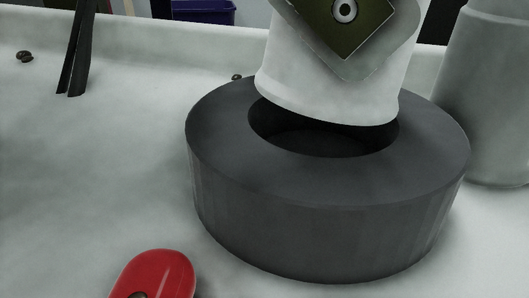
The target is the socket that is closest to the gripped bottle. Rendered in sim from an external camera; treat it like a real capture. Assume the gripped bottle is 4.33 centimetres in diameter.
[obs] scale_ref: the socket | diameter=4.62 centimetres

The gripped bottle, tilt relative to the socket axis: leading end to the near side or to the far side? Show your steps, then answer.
Leading end at x=323, y=96
10 mm back along its center line: x=332, y=63
If it were straight, that would be at x=327, y=64
The difference has a component of 1.3 px to the far side
At about 1.12 px/mm, that's 1.3 / 1.12 = 1.2 mm
Its rear end leans asin(1.2 / 10) = 7° that way, so its leading end points to the near side
Answer: near side
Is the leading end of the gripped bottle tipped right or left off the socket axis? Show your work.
Leading end at x=323, y=96
10 mm back along its center line: x=332, y=63
If it were straight, that would be at x=327, y=64
The difference has a component of 4.7 px right
At about 3.5 px/mm, that's 4.7 / 3.5 = 1.3 mm
Its rear end leans asin(1.3 / 10) = 7° that way, so its leading end points left
Answer: left
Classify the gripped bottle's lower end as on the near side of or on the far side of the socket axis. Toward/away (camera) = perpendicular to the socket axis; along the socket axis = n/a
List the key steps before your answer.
Leading end at x=323, y=96, socket at x=321, y=116
Gap along the axis ≈ 6.3 mm
Pushed straight in, it lands at x=321, y=114
Its miss has a component of 1.6 px to the far side
Scale that way ≈ 1.44 px/mm
Offset = 1.6 / 1.44 = 1.1 mm
Answer: far side
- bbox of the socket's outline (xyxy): [247, 87, 399, 157]
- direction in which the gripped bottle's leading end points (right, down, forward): [-0.17, 0.88, 0.45]
